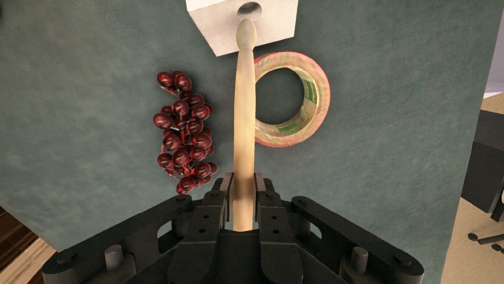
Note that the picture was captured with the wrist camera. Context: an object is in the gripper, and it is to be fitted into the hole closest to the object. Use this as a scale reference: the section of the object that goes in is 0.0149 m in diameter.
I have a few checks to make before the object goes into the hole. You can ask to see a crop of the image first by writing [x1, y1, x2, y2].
[200, 0, 310, 110]
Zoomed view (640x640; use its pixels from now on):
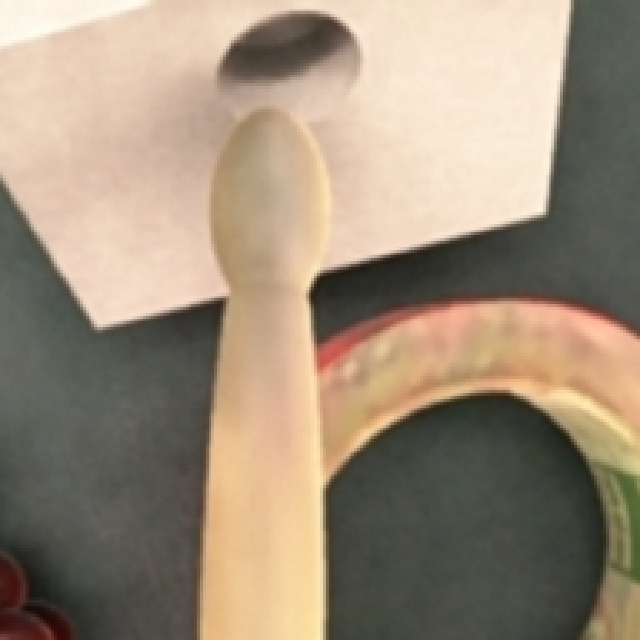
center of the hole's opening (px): (289, 74)
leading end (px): (271, 110)
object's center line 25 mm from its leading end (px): (267, 328)
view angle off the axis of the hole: 51°
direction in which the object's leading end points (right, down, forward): [0.02, -0.99, -0.17]
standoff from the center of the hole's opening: 5 mm
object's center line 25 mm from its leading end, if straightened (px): (306, 303)
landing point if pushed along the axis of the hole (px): (264, 75)
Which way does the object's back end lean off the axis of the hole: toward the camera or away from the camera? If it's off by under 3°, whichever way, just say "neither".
away
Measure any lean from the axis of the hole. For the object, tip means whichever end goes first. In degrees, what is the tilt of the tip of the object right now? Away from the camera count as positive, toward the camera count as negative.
-14°
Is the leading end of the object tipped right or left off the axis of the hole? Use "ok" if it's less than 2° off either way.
right
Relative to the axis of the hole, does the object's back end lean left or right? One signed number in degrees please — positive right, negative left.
-13
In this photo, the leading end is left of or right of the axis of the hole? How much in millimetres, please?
left, 3 mm
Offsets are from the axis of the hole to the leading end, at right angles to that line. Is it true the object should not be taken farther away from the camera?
No
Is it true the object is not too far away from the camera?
Yes
